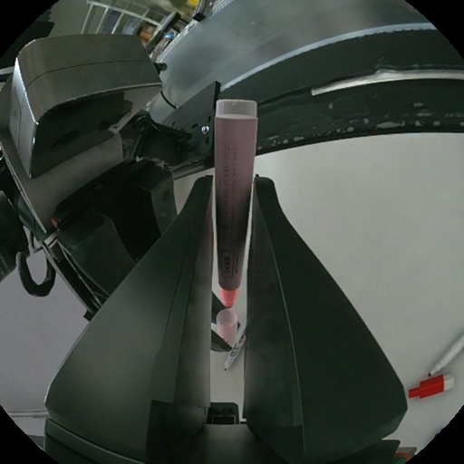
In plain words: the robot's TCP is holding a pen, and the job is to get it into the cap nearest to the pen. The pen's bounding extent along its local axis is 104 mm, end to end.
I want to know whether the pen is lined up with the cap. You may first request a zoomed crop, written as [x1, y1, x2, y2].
[180, 260, 280, 360]
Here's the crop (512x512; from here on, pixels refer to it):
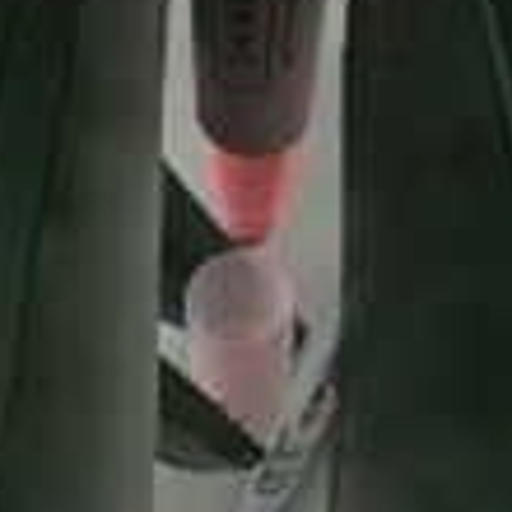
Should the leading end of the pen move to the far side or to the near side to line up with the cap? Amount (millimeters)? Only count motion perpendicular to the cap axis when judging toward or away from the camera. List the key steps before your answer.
Leading end at [247, 244], cap at [240, 299]
Gap along the axis ≈ 3.2 mm
Pushed straight in, it lands at [247, 257]
Its miss has a component of 42.3 px to the far side
Scale that way ≈ 7.54 px/mm
Offset = 42.3 / 7.54 = 5.6 mm
So: Near side, 5.6 mm
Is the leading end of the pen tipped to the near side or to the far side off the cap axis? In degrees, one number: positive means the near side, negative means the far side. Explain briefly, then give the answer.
If it were straight, the pen would be seen about 27° from end-on
It's seen about 29° from end-on
Its back end leans 29 - 27 = 2° to the far side, so its leading end points to the near side
So: 2
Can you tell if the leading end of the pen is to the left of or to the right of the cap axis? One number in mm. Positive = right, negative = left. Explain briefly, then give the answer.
Leading end at [247, 244], cap at [240, 299]
Gap along the axis ≈ 3.2 mm
Pushed straight in, it lands at [247, 257]
Its miss has a component of 5.8 px right
Scale that way ≈ 8.59 px/mm
Offset = 5.8 / 8.59 = 0.7 mm
So: 0.7
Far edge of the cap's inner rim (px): [241, 258]
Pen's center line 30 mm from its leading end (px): [253, 90]
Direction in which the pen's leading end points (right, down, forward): [-0.03, 0.77, 0.64]
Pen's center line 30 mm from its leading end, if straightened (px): [250, 96]
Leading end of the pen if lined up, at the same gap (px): [240, 287]
